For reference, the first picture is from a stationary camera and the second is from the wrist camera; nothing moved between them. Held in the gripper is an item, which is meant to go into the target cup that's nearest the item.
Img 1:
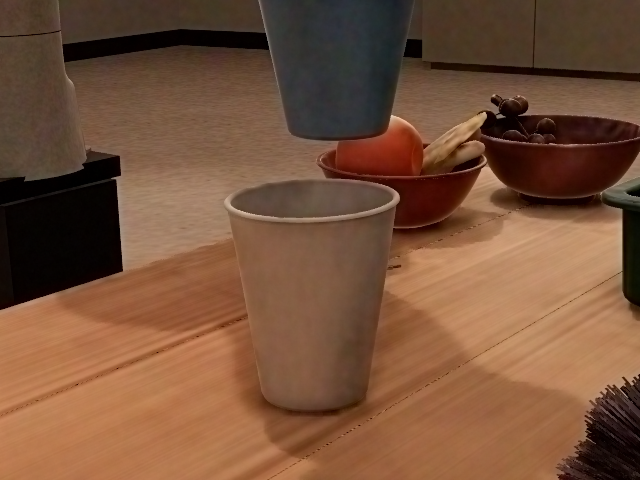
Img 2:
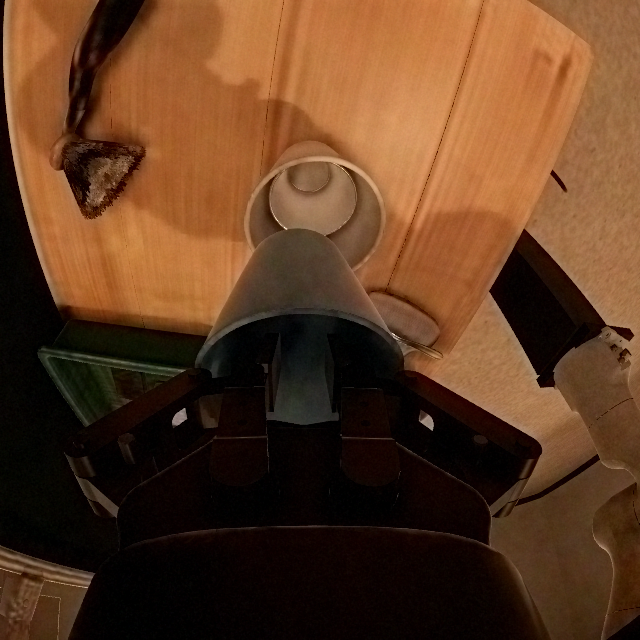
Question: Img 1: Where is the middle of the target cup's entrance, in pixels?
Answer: (312, 197)

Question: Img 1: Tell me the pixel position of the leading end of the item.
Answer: (338, 133)

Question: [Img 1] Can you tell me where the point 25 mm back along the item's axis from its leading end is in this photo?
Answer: (337, 85)

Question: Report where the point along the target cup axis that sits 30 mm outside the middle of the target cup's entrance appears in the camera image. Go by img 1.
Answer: (310, 141)

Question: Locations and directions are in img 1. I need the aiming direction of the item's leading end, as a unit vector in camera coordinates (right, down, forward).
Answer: [0.02, 0.96, 0.27]

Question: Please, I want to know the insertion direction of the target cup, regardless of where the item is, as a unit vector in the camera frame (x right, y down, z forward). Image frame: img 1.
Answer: [0.02, 0.96, 0.28]

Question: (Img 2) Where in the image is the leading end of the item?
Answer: (296, 266)

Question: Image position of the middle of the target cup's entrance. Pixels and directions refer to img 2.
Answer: (315, 226)

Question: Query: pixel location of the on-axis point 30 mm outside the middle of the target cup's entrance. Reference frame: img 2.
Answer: (318, 251)

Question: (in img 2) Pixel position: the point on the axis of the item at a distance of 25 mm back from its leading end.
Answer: (297, 295)

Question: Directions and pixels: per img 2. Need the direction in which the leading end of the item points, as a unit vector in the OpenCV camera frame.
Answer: [-0.07, -0.70, 0.71]

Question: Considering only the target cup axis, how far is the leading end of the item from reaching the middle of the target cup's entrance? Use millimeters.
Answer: 34.4 mm

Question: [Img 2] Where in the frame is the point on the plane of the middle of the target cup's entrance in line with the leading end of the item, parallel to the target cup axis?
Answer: (296, 236)

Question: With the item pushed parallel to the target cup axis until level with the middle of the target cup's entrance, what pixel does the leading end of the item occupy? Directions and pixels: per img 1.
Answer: (338, 197)

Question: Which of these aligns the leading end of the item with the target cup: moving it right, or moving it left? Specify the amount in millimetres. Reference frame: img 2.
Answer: 12.9 mm right

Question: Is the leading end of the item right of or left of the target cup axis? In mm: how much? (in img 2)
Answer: 12.9 mm left

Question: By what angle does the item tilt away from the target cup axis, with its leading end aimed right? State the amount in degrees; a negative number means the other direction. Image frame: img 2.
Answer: 0

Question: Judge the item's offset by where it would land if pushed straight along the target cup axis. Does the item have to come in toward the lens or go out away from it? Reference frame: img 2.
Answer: in

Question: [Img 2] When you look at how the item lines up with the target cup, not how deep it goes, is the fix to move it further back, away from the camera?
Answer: No
